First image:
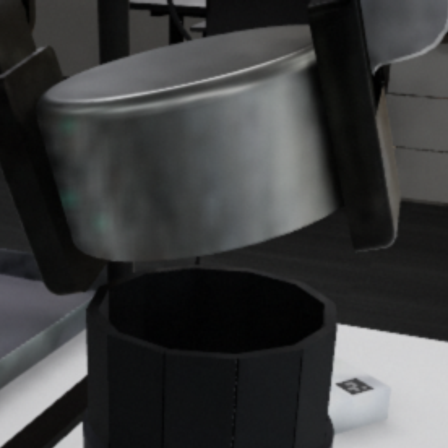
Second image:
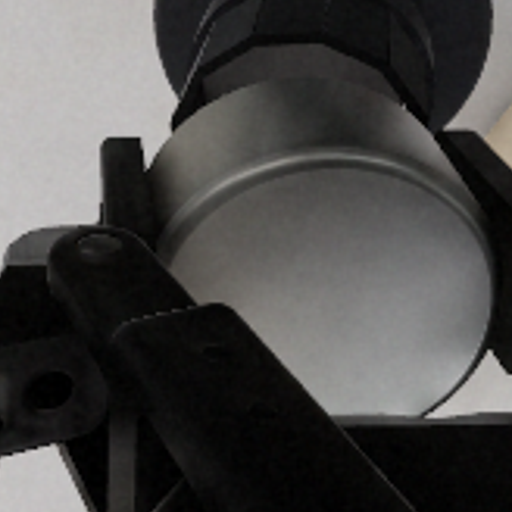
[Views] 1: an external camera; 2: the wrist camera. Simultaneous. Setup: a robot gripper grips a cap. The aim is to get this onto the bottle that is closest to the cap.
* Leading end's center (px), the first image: (216, 205)
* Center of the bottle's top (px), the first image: (213, 305)
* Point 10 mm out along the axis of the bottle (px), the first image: (215, 250)
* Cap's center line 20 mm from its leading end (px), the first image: (190, 86)
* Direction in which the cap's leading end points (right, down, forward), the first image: [0.21, 0.87, 0.45]
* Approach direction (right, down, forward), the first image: [-0.03, 0.89, 0.45]
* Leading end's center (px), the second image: (293, 224)
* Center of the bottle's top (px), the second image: (297, 150)
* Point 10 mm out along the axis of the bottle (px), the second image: (292, 180)
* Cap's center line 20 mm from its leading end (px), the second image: (316, 297)
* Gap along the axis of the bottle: 16.8 mm
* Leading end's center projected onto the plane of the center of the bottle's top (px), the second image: (301, 169)
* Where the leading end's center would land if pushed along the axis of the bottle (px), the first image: (213, 297)

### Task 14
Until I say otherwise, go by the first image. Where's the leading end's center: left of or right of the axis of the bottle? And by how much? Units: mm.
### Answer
Left, 0.1 mm

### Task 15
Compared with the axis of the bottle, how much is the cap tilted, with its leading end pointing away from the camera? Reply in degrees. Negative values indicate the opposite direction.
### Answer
1

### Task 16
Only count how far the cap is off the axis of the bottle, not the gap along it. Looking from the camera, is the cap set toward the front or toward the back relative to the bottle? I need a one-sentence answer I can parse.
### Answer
It is set toward the back.

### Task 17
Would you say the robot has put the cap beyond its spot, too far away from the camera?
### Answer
Yes

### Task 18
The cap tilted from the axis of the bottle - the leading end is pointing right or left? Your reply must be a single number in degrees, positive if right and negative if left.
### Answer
14

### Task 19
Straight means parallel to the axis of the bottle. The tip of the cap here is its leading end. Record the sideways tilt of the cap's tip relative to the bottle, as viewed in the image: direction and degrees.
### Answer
Right, 14°
